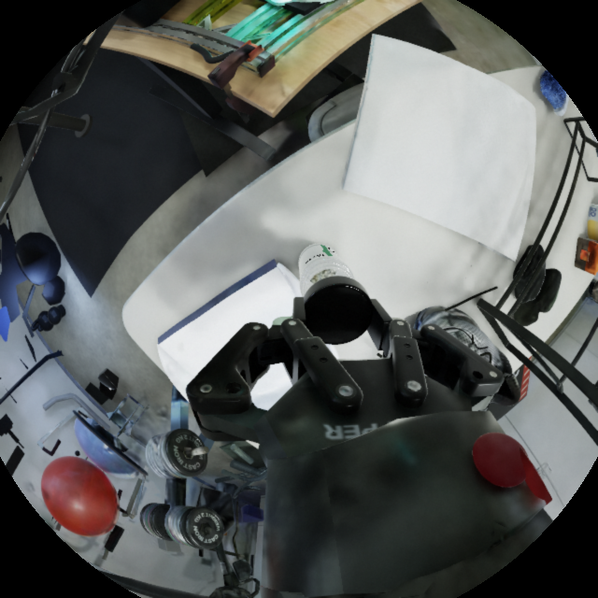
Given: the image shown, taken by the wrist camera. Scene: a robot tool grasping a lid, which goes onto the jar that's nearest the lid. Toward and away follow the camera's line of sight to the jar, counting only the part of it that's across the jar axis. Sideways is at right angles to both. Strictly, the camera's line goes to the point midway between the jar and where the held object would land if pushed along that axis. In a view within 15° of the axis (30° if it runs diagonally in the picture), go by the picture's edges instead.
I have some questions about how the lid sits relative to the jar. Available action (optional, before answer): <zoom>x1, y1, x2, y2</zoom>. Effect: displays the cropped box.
<zoom>270, 240, 410, 380</zoom>
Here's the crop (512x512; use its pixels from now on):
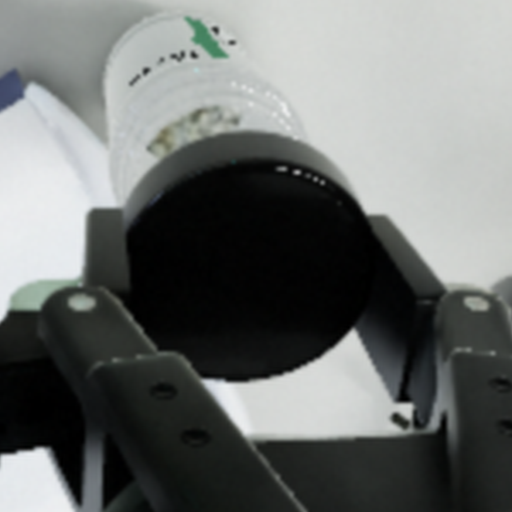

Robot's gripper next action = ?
Tilt the lid's rear end 4° right and 6° closer to the camera, pivoting on its leading end. Move the lid 4.5 mm closer to the camera. Then guide it straight on.
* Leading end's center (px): (240, 245)
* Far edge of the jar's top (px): (251, 270)
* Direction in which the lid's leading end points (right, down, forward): [0.02, -0.49, 0.87]
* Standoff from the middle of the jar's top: 20.9 mm
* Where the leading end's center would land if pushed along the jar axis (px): (225, 206)
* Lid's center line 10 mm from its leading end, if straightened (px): (249, 267)
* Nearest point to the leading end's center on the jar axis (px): (234, 226)
